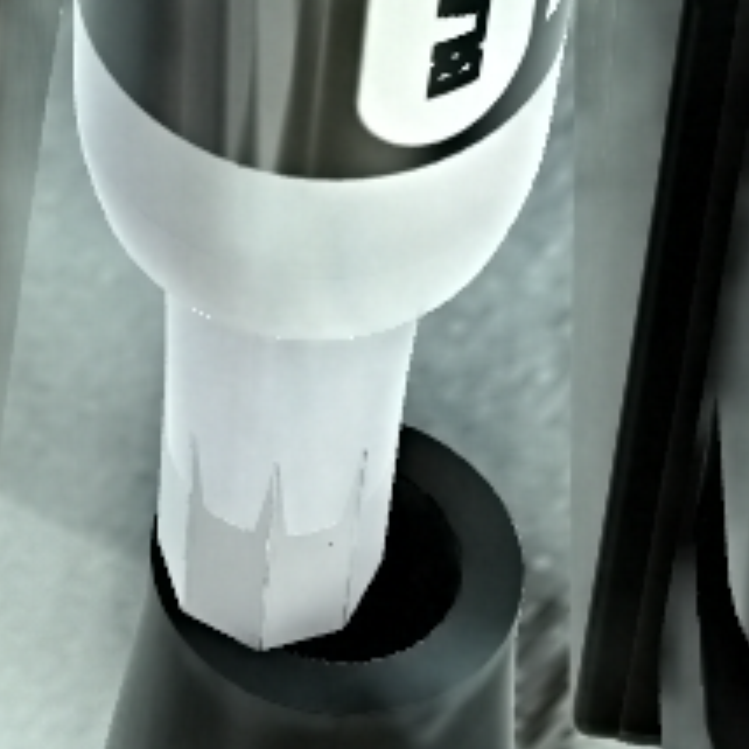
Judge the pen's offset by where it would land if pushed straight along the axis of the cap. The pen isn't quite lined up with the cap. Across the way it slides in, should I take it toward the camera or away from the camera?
away
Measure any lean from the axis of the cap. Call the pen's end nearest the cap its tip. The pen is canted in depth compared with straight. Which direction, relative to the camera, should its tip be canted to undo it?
Toward the camera
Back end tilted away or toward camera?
toward
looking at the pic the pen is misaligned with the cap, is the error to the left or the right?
to the left
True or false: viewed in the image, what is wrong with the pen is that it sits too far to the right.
False
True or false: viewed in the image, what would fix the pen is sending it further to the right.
True
